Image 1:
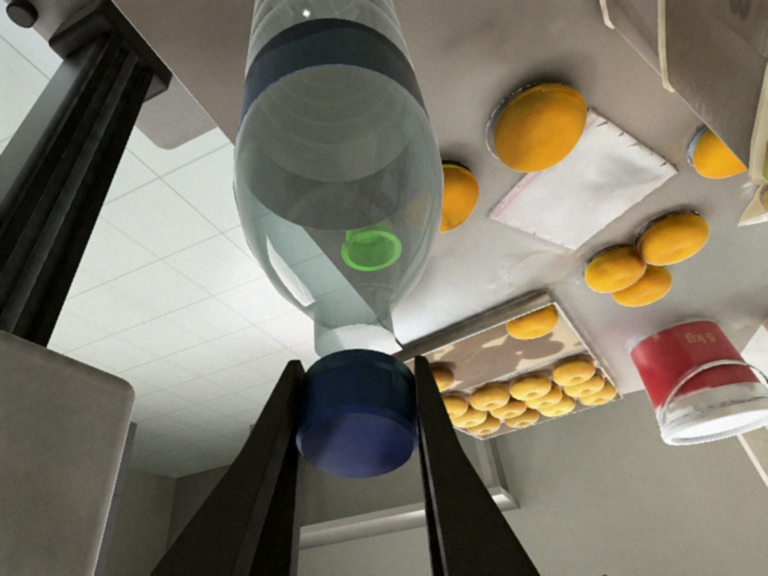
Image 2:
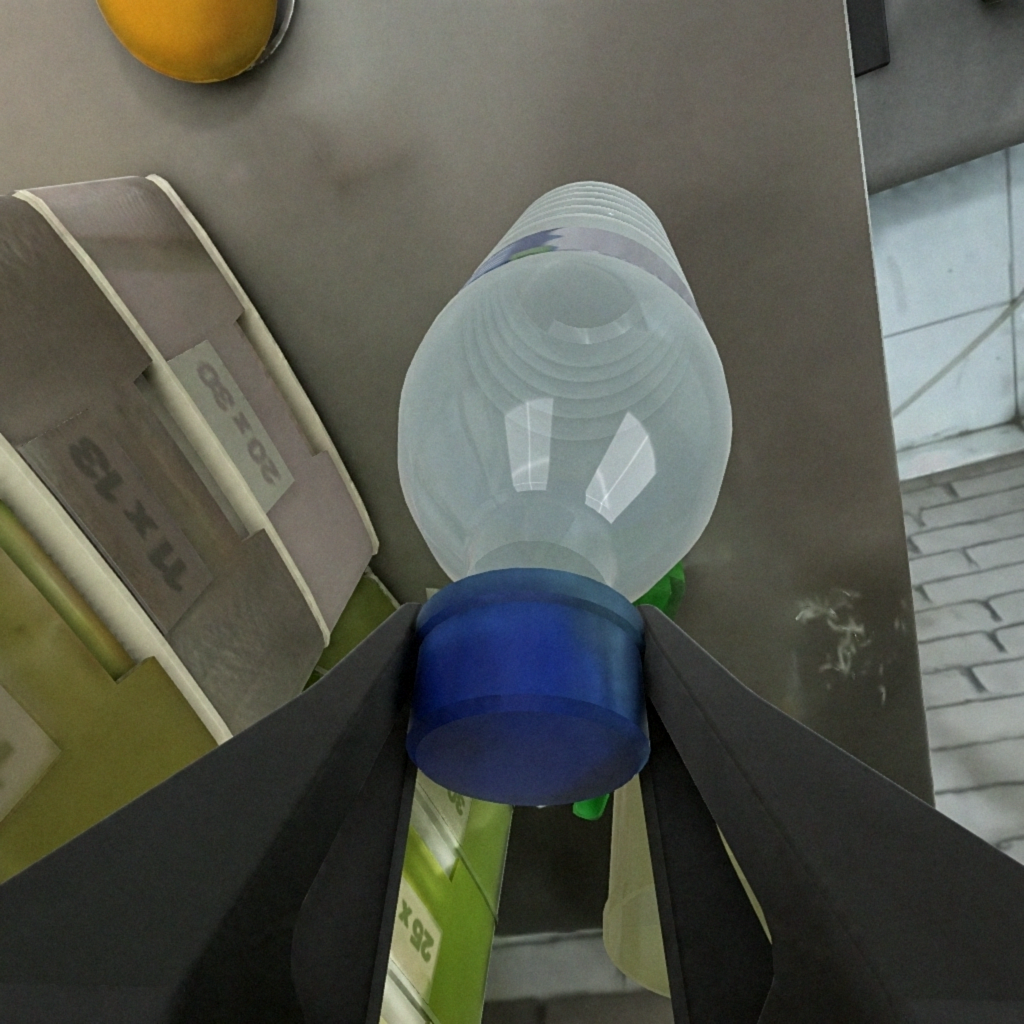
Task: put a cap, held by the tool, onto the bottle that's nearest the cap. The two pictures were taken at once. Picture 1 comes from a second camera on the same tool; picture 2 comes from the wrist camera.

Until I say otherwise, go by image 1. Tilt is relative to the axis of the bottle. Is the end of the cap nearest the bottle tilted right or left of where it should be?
right
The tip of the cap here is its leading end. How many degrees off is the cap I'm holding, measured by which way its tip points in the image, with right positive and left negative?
5.5°
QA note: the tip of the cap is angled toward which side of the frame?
Right
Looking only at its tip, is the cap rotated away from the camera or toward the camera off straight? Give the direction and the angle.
Away from the camera, 17.2°
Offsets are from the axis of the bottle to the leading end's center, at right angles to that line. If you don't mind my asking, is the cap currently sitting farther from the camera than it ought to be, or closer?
farther
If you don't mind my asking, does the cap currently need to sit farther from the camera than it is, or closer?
closer
